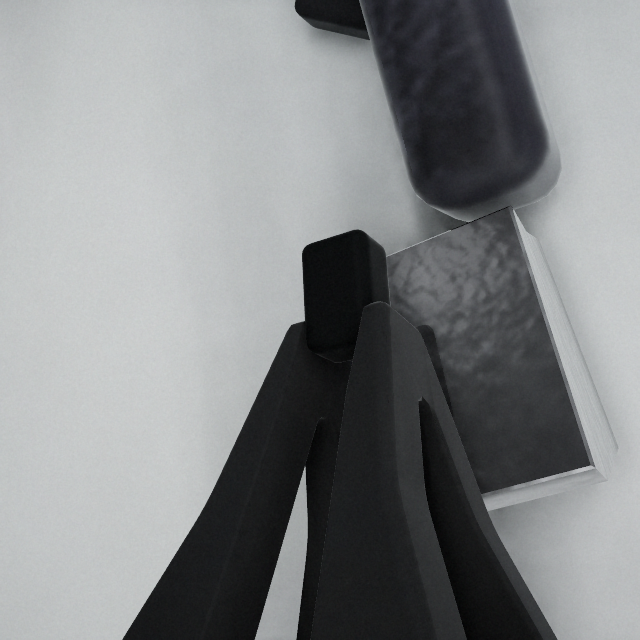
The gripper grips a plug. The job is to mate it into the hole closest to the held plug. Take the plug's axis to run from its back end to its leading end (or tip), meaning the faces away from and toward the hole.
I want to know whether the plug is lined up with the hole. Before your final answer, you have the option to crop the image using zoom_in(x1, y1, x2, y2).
zoom_in(250, 190, 560, 500)
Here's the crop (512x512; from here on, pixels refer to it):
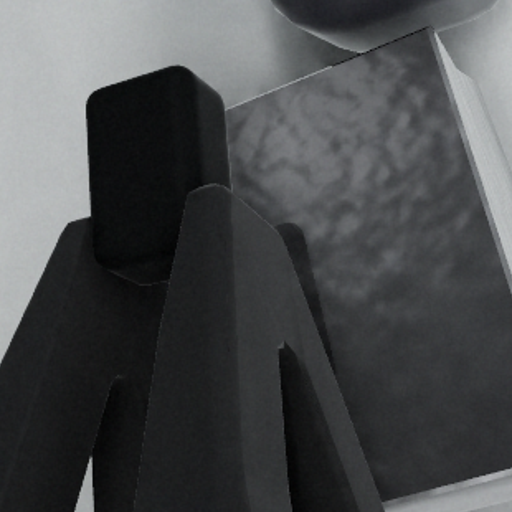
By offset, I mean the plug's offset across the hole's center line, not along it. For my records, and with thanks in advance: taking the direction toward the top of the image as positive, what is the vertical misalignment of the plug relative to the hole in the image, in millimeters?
+3.7 mm
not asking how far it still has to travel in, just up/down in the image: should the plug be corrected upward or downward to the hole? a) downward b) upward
a
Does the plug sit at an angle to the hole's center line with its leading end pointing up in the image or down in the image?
up
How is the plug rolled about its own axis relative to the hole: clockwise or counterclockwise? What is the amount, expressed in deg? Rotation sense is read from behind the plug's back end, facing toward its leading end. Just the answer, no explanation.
clockwise, 8°
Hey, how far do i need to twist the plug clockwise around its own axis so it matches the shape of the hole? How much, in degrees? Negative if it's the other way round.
-8
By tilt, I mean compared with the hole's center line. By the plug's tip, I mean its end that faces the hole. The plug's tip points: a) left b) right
b
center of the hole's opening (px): [261, 316]
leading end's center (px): [184, 191]
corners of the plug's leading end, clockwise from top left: [128, 122], [229, 92], [245, 268], [138, 291]
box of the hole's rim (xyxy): [192, 217, 339, 419]
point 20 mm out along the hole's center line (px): [190, 263]
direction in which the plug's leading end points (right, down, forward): [0.51, 0.28, 0.82]
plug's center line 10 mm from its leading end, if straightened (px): [138, 153]
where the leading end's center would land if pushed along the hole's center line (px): [291, 282]
